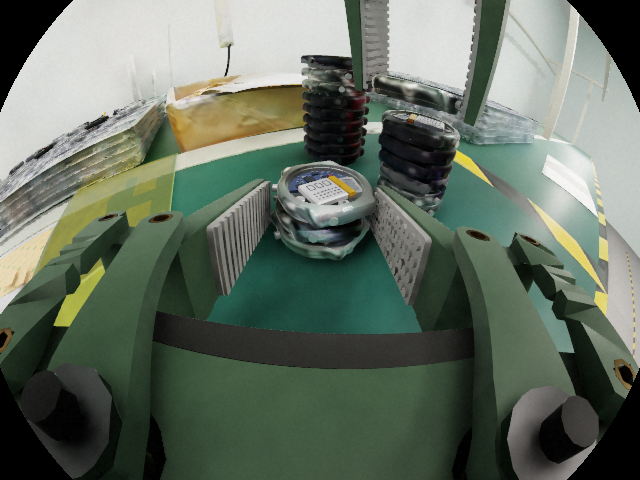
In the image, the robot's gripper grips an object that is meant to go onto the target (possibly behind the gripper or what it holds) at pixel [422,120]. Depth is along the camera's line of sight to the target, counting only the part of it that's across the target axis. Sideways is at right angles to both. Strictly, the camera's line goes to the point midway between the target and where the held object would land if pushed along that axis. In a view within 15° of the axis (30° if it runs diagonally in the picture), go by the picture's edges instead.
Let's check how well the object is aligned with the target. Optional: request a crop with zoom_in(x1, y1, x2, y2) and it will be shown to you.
zoom_in(310, 20, 510, 220)
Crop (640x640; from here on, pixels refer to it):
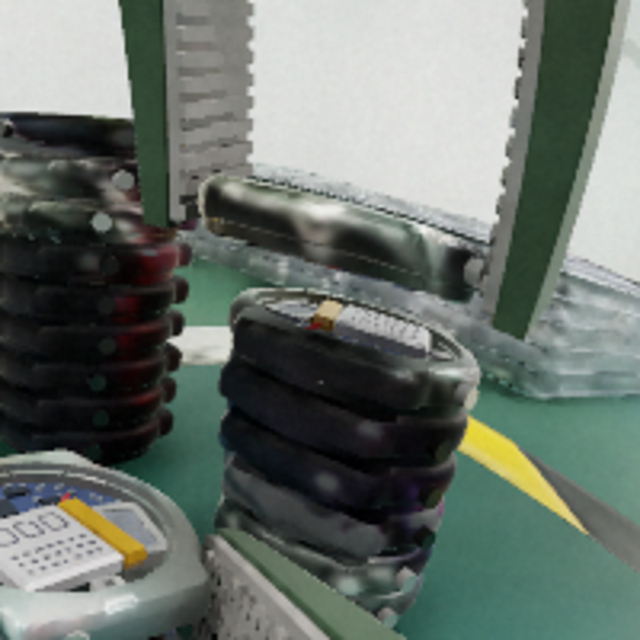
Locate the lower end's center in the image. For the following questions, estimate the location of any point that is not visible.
(336, 262)
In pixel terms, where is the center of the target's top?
(361, 320)
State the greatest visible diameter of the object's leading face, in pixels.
279 px
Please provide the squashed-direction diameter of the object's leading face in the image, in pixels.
16 px
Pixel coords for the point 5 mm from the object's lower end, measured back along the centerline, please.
(343, 232)
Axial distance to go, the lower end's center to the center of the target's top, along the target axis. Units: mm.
10.8 mm
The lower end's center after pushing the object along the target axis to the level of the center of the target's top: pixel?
(324, 325)
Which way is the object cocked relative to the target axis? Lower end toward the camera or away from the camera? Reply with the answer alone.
toward
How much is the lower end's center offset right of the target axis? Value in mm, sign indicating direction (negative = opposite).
-5.9
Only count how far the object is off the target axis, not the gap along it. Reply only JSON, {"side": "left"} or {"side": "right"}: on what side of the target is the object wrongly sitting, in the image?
{"side": "left"}
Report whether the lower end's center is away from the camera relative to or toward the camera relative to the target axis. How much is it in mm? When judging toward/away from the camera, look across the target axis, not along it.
Unclear from this view: somewhere between 15.0 mm toward and 3.0 mm toward. I'd look again from closer, or from another side.
